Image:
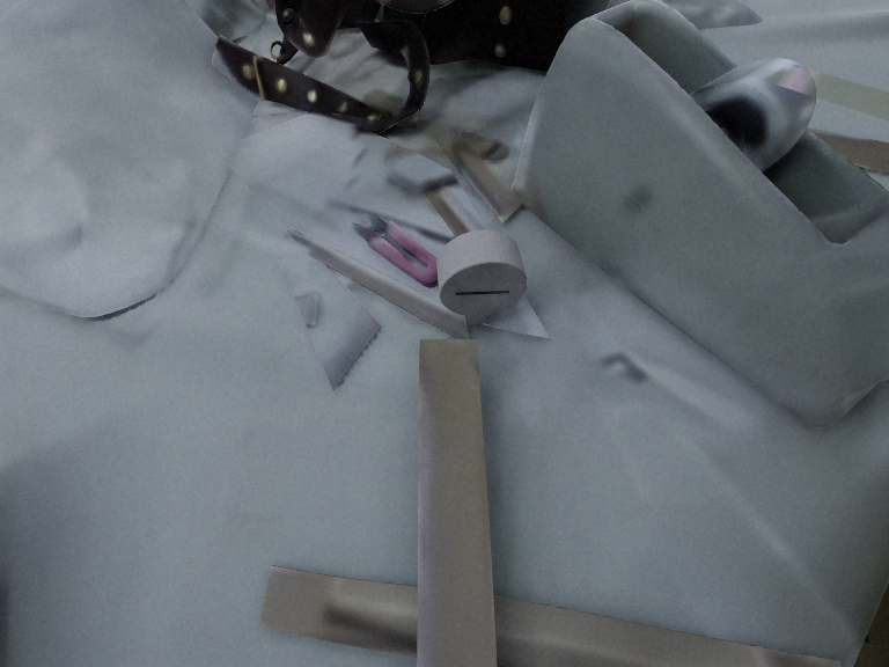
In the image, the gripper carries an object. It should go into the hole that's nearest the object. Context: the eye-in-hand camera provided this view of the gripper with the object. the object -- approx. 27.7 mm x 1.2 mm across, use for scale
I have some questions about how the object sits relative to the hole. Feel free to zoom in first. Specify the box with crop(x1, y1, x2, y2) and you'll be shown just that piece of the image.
crop(300, 200, 730, 630)
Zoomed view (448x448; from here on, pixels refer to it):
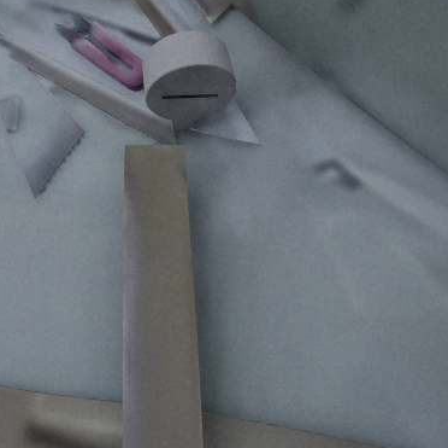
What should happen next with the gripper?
Swing the object's rear end 4° right and 4° closer to the camera, pivoting on its leading end. Roll it 5° clockwise, as seen from its rear end. Shift the object 20.0 mm right and 4.5 mm farther from the camera. Then guide it straight in.
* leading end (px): (155, 144)
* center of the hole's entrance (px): (190, 96)
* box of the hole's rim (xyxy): [161, 93, 219, 99]
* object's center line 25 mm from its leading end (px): (156, 198)
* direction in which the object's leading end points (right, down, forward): [-0.02, -0.91, 0.42]
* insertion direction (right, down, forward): [-0.08, -0.87, 0.48]
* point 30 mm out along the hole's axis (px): (200, 149)
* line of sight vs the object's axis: 66°
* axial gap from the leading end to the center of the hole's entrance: 26.5 mm
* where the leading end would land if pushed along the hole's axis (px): (150, 97)
